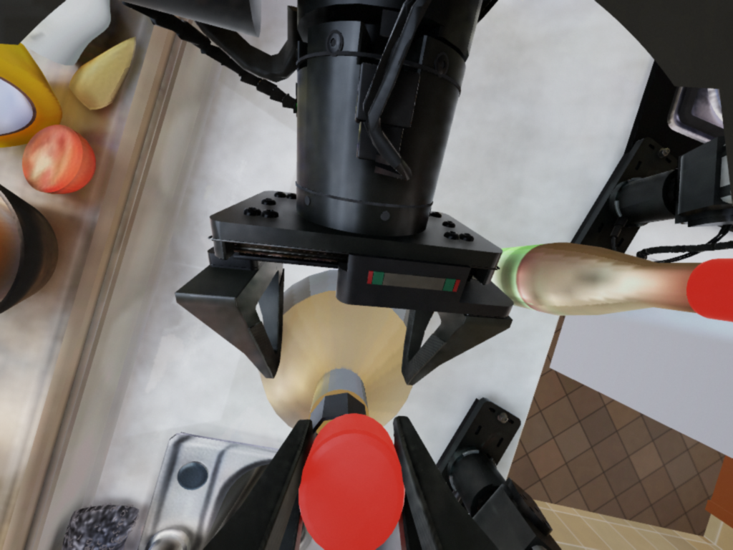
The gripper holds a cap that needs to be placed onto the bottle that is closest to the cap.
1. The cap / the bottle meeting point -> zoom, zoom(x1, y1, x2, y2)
zoom(260, 350, 460, 550)
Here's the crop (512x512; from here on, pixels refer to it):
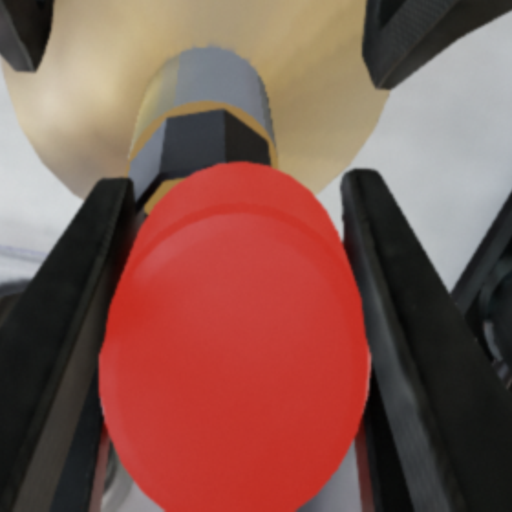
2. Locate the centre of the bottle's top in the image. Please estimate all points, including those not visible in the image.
[201, 245]
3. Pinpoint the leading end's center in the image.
[237, 279]
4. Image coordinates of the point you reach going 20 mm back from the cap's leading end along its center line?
[235, 367]
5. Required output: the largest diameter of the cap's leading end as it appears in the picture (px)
251 px
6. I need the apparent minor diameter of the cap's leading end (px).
216 px
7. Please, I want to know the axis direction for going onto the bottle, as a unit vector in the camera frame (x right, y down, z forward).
[-0.10, -0.04, 0.99]
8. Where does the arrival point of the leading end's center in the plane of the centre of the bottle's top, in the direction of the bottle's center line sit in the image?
[235, 245]
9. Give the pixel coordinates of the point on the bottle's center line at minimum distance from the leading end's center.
[200, 279]
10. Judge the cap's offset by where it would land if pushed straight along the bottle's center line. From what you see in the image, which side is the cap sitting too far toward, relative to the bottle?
The right
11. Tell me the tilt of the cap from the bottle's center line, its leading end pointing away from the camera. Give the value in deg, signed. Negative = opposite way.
16
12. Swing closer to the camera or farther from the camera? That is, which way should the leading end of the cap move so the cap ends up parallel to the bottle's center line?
closer
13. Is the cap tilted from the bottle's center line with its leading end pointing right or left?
right
